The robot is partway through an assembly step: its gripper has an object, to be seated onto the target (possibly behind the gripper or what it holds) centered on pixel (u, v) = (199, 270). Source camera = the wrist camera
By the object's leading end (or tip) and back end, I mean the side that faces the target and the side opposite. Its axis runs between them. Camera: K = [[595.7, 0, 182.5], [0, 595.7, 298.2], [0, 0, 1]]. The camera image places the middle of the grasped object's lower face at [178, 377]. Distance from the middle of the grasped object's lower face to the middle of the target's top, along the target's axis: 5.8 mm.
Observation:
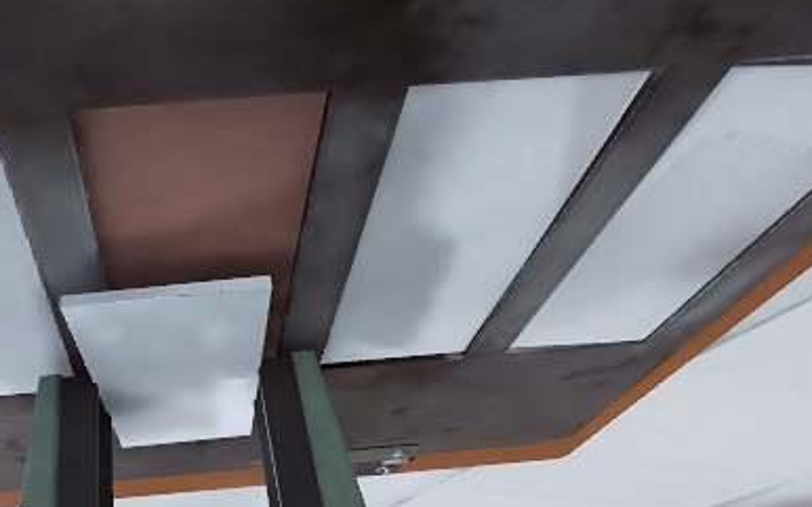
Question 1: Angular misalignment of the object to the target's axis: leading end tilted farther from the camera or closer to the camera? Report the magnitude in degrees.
closer, 5 degrees
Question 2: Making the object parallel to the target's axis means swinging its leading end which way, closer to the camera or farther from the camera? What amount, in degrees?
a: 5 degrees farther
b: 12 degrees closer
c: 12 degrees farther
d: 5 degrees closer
a
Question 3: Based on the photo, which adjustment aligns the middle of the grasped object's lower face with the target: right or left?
right
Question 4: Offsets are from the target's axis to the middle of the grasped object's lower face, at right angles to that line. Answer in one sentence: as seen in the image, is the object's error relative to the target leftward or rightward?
Its error is leftward.
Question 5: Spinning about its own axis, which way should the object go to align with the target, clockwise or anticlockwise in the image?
It should go clockwise.
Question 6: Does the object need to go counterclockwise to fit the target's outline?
No
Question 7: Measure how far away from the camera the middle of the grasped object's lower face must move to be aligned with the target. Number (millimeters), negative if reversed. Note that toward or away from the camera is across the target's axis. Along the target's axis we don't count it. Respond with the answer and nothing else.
-29
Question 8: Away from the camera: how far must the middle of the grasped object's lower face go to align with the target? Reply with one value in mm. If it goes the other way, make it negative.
-29
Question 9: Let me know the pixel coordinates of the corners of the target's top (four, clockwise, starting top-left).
[66, 99], [329, 81], [273, 366], [124, 379]
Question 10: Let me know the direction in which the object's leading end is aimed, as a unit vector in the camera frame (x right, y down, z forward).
[-0.09, -0.85, 0.52]
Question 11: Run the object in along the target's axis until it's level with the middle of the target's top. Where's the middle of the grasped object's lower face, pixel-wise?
[176, 355]
